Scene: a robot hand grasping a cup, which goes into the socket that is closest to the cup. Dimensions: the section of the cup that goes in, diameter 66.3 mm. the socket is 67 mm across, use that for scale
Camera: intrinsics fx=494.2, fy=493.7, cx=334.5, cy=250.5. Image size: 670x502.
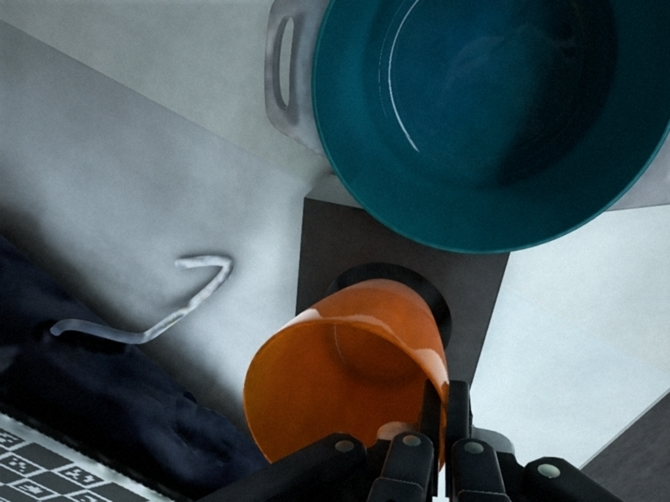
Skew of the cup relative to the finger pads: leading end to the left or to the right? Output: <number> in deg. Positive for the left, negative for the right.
-3
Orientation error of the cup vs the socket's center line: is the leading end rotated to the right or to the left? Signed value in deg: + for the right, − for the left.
3
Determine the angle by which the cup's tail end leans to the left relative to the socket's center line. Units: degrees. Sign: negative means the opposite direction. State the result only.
3
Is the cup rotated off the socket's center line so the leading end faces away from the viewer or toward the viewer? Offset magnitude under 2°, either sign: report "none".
away
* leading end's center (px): (383, 326)
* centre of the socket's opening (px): (384, 321)
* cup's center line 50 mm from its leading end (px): (359, 377)
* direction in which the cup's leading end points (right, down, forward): [0.29, -0.28, 0.91]
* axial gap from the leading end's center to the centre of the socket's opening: 4 mm
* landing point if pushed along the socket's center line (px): (385, 321)
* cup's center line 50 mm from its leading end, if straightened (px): (362, 392)
